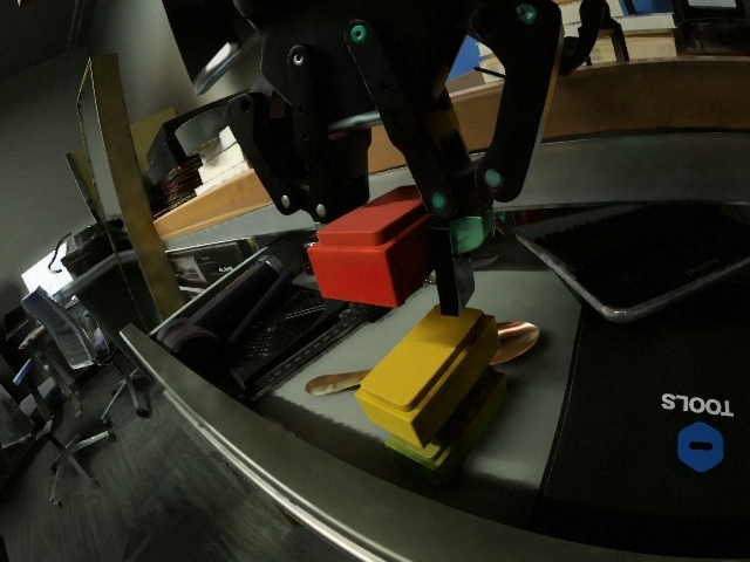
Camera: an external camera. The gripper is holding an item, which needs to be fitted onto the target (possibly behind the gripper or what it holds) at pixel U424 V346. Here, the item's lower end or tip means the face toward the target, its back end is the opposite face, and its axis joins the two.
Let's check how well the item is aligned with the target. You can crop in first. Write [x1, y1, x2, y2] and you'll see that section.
[190, 200, 500, 510]
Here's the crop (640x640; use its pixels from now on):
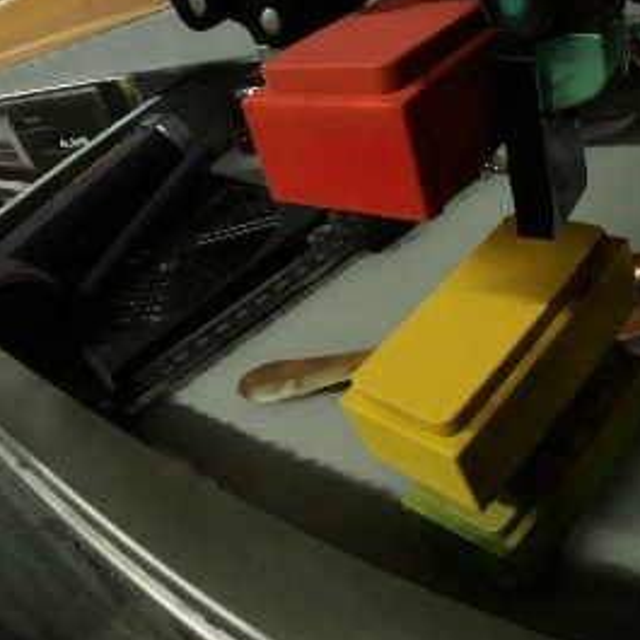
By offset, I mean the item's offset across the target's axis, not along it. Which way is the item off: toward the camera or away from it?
Away from the camera, 10 mm.
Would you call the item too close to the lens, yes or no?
No
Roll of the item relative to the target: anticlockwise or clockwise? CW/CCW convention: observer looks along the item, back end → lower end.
Anticlockwise
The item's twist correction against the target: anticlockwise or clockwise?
The twist correction is clockwise.
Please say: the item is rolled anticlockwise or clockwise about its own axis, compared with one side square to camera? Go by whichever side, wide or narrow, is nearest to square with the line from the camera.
Clockwise
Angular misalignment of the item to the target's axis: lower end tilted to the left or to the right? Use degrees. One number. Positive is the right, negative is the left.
-7.6
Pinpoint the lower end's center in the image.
[441, 126]
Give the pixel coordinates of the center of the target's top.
[484, 301]
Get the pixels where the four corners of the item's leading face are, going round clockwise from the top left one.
[271, 201], [448, 65], [576, 66], [429, 224]
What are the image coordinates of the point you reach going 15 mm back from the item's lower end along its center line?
[426, 51]
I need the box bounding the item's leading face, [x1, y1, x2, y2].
[271, 65, 576, 224]
